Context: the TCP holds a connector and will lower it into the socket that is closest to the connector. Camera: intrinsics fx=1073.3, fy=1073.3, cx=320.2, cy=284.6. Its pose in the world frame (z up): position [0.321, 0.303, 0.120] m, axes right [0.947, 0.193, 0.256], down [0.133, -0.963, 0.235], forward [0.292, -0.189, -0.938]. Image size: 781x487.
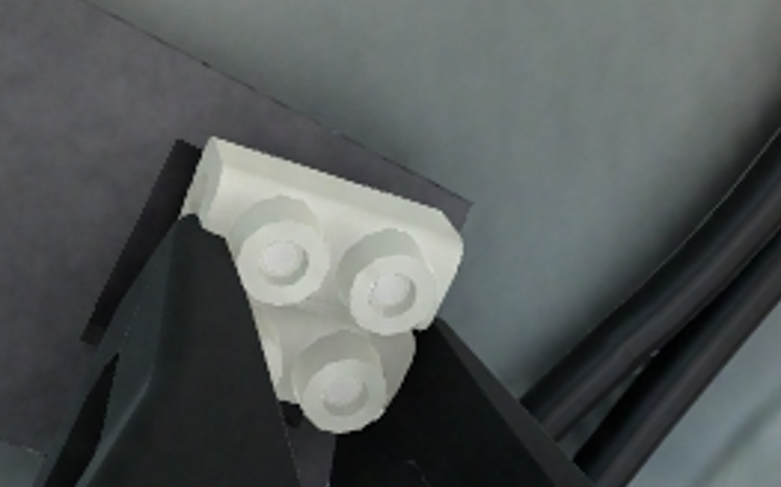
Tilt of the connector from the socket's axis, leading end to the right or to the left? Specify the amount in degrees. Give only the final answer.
Right, 3 degrees
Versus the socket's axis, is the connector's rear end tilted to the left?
Yes
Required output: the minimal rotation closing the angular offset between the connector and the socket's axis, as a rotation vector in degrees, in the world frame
[-13, 1, 0]
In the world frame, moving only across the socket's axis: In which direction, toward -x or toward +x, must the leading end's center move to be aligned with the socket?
-x
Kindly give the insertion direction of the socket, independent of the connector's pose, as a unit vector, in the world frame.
[0.00, 0.00, -1.00]
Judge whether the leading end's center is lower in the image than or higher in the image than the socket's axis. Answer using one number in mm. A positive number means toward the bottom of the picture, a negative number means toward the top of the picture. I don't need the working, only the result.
-4
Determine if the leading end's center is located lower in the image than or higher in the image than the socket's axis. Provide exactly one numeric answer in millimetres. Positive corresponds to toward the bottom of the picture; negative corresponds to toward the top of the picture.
-4
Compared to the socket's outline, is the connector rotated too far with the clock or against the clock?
against
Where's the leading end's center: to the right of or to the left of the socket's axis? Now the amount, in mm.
Right, 4 mm
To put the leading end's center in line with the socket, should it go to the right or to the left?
Left
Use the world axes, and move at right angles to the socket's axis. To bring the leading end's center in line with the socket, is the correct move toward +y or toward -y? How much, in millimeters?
-y, 4 mm
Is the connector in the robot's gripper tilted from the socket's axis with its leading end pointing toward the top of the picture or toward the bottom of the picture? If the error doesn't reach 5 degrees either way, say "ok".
Up
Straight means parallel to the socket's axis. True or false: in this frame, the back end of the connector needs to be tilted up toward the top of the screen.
True
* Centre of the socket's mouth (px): (240, 290)
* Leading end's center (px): (287, 261)
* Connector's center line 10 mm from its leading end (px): (306, 308)
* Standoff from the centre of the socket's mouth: 3 mm
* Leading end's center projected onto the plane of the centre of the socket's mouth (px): (280, 254)
